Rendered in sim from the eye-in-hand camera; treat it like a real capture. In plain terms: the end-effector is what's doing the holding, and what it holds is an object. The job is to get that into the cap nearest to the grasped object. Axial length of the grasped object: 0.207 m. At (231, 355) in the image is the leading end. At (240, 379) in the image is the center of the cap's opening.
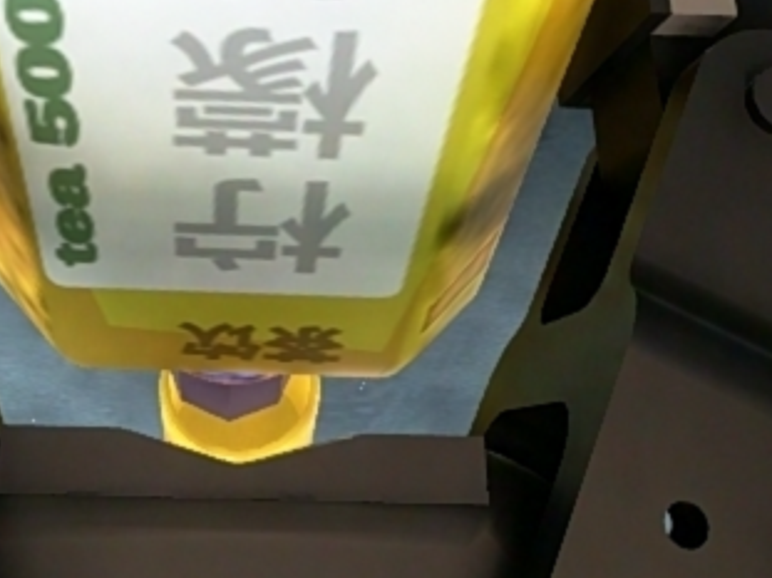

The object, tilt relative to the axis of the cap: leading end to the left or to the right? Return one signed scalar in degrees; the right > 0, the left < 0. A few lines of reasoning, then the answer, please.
Leading end at (231, 355)
50 mm back along its center line: (238, 198)
If it were straight, that would be at (233, 186)
The difference has a component of 4.9 px to the right
At about 6.84 px/mm, that's 4.9 / 6.84 = 0.7 mm
Its tail end leans asin(0.7 / 50) = 1° that way, so its leading end points to the left
=> -1
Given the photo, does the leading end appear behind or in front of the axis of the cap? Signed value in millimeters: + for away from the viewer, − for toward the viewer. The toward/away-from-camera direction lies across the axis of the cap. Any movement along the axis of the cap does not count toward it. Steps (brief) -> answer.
Leading end at (231, 355), cap at (240, 379)
Gap along the axis ≈ 4.5 mm
Pushed straight in, it lands at (231, 367)
Its miss has a component of 12.3 px away from the viewer
Scale that way ≈ 5.09 px/mm
Offset = 12.3 / 5.09 = 2.4 mm
=> 2.4
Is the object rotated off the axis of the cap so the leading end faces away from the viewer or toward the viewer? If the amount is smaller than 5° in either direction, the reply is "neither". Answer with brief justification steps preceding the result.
If it were straight, the object would be seen about 28° from end-on
It's seen about 26° from end-on
Its tail end leans 28 - 26 = 2° toward the viewer, so its leading end points away from the viewer
=> neither
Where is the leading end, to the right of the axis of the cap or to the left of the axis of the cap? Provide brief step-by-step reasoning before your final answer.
Leading end at (231, 355), cap at (240, 379)
Gap along the axis ≈ 4.5 mm
Pushed straight in, it lands at (231, 367)
Its miss has a component of 9.4 px to the left
Scale that way ≈ 5.43 px/mm
Offset = 9.4 / 5.43 = 1.7 mm
=> Left
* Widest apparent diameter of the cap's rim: 140 px
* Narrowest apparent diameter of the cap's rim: 131 px
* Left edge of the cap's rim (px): (169, 378)
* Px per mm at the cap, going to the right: 5.5
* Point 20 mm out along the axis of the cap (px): (241, 323)
